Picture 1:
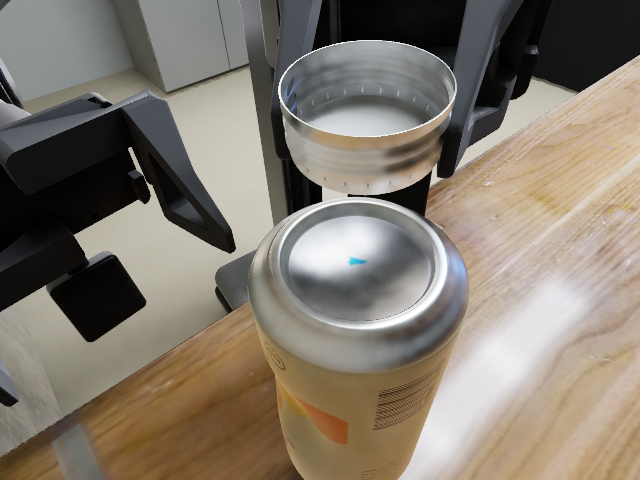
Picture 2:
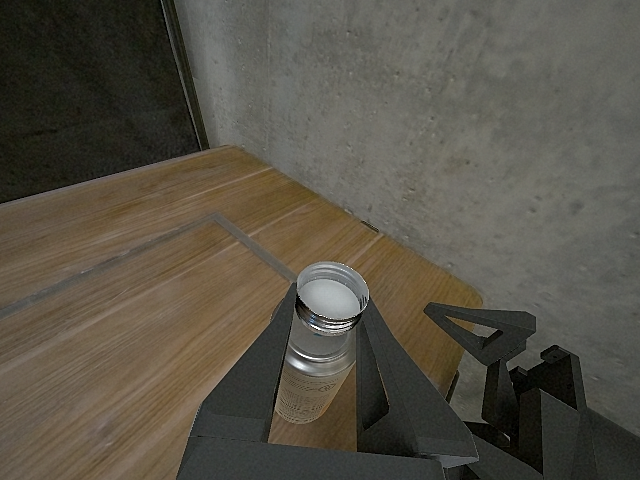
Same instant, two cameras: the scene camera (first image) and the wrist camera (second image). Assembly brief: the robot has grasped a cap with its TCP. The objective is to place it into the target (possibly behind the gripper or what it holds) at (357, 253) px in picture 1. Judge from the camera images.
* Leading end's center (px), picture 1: (364, 144)
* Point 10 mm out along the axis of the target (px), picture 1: (359, 229)
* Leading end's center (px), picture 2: (327, 306)
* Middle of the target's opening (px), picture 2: (319, 320)
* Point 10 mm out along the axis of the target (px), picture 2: (321, 313)
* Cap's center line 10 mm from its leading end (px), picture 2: (330, 295)
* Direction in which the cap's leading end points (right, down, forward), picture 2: [-0.16, 0.77, 0.62]
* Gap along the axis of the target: 31.4 mm
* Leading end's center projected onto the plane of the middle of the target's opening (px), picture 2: (319, 332)
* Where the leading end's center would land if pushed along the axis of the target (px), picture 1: (359, 233)
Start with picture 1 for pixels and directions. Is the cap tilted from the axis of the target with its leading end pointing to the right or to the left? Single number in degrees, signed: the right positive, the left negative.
1
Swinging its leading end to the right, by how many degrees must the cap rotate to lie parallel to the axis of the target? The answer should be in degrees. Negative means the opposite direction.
-1
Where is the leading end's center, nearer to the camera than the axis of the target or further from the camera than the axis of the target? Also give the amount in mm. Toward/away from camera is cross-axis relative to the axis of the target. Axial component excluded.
8.4 mm further
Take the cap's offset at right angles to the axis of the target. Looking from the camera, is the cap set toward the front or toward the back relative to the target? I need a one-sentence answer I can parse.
It is set toward the back.
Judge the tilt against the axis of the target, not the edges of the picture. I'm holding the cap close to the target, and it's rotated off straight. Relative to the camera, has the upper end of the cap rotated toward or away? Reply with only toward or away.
toward
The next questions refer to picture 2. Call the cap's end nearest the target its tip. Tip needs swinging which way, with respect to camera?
Away from the camera.
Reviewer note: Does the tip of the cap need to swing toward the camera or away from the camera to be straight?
The tip needs to swing 5° away from the camera.
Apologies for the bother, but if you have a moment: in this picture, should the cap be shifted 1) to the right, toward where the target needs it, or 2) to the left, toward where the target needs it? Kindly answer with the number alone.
2
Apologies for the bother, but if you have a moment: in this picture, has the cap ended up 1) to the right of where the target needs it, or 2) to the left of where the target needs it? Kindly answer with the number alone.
1
